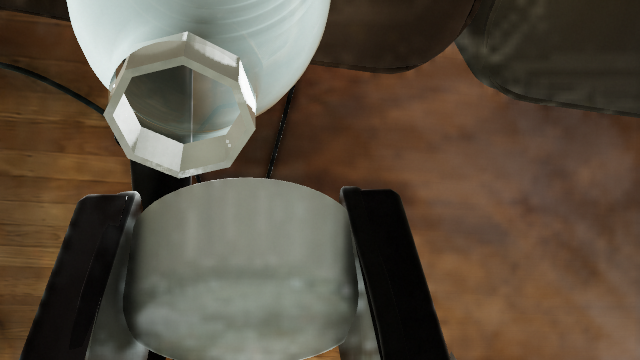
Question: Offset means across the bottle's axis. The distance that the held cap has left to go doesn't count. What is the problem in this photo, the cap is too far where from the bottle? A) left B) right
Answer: B
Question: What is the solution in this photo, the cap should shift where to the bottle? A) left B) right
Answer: A
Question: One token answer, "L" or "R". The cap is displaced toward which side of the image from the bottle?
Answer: R
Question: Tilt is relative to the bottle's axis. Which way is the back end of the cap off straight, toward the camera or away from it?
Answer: Away from the camera, by 12°.
